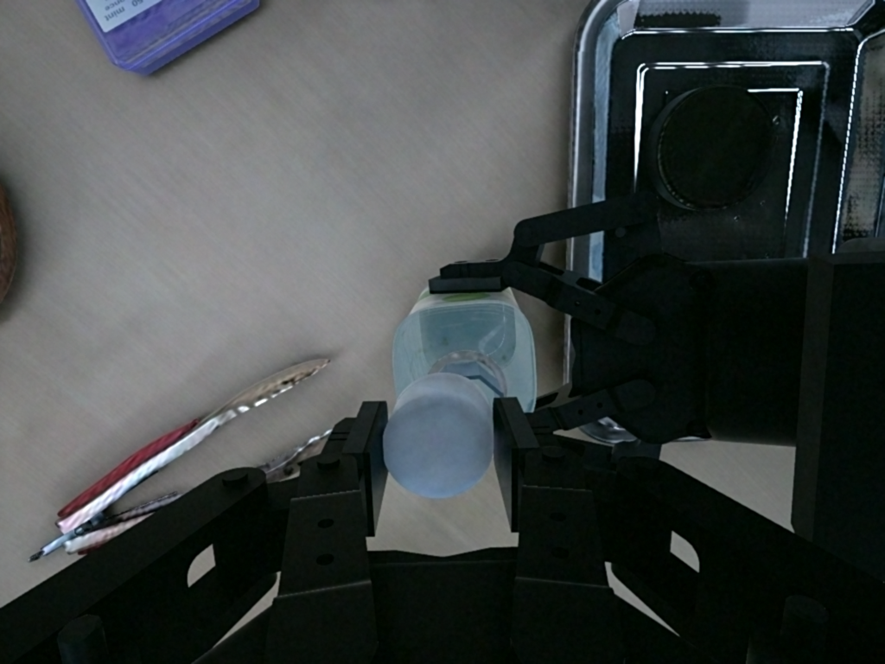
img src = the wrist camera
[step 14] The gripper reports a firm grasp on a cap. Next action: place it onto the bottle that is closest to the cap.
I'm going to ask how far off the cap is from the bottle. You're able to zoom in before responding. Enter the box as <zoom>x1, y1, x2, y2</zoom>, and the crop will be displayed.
<zoom>330, 330, 530, 530</zoom>
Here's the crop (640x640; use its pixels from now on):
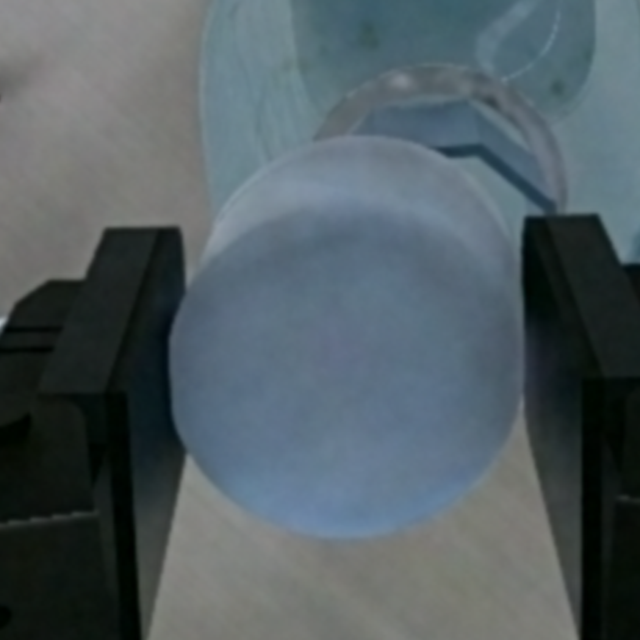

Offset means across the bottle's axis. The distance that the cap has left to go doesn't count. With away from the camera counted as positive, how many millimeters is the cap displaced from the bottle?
-3.7 mm

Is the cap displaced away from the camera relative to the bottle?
No

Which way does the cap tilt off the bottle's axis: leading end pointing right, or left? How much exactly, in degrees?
Right, 2°
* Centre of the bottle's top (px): [440, 262]
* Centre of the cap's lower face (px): [361, 290]
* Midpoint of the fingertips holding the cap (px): [355, 344]
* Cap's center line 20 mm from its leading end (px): [364, 379]
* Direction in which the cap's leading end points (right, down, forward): [-0.01, -0.22, 0.97]
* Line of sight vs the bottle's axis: 22°
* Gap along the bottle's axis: 12.6 mm
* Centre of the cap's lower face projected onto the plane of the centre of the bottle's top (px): [356, 244]
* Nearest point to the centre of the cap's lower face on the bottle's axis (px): [452, 309]
